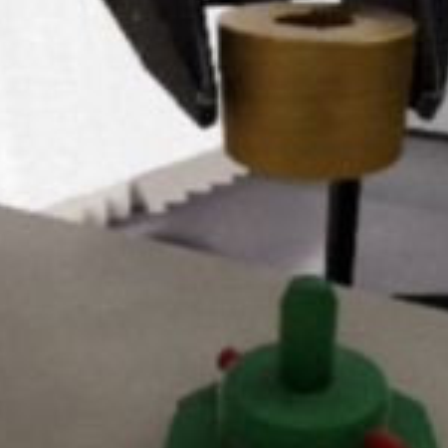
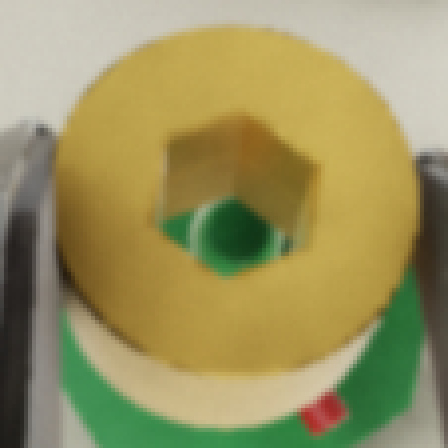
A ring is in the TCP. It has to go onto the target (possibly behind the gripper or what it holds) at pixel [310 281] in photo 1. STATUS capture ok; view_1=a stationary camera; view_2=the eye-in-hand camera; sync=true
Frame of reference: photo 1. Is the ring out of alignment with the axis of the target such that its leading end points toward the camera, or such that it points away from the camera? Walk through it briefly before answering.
If it were straight, the ring would be seen about 77° from end-on
It's seen about 70° from end-on
Its upper end leans 77 - 70 = 7° toward the camera, so its leading end points away from the camera
Answer: Away

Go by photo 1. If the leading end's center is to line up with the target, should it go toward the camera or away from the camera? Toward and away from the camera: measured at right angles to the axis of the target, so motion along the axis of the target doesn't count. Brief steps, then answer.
Photo 1: leading end at (313, 146), target at (310, 281)
Photo 2: leading end at (221, 268), target at (236, 230)
Let g be the gap along the axis, d the offset away from photo 1's camera, and s the offset to the right in photo 1
s ≈ -0.5 mm
In photo 1 it looks 19.6 mm out along the axis: 0.91 g + 0.41 d = 19.6
In photo 2 it looks -3.1 mm out along the axis: 0.22 g - 0.96 d + 0.2 s = -3.1
Solving: g = 18.2 mm, d = 7.3 mm
Answer: Toward

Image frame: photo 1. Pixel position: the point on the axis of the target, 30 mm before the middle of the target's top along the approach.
(320, 65)

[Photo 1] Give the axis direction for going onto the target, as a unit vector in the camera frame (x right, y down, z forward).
[-0.05, 0.88, 0.47]

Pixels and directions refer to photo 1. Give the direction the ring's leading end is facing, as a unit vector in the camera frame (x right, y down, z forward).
[-0.03, 0.81, 0.58]

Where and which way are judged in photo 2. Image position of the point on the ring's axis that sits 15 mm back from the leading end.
(233, 202)

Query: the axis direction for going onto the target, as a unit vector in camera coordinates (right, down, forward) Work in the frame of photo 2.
[0.09, 0.25, 0.97]

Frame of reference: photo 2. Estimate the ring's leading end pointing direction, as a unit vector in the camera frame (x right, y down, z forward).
[0.03, 0.36, 0.93]

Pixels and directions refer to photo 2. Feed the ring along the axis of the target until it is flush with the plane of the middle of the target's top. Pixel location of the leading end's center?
(221, 306)

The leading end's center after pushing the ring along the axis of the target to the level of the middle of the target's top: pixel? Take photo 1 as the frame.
(307, 262)

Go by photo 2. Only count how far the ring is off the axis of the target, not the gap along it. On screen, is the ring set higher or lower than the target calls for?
lower

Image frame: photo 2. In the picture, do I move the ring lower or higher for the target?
Move it higher in the picture.
